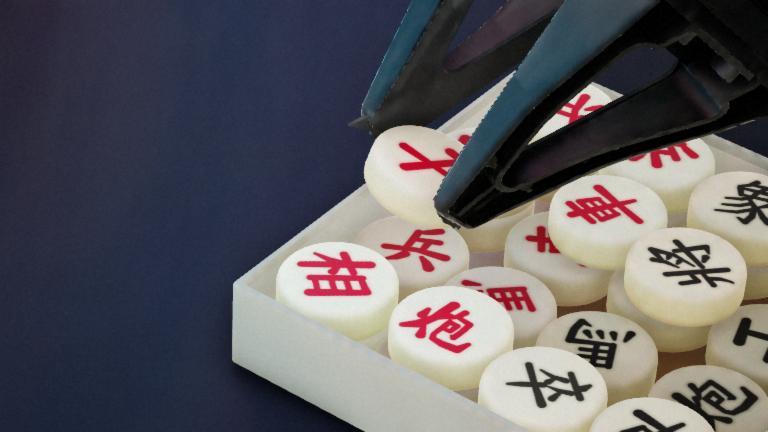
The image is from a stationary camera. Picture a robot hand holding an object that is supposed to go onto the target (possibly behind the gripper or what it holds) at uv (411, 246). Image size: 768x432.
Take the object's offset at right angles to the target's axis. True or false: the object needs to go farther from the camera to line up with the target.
True

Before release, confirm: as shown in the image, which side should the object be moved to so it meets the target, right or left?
Left

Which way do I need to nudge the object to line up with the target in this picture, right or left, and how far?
Left, 1 mm

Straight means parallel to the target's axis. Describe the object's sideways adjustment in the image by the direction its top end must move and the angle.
Left, 16°

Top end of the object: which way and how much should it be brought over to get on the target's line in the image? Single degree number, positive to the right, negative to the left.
-16°

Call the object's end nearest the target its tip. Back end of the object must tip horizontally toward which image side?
Left
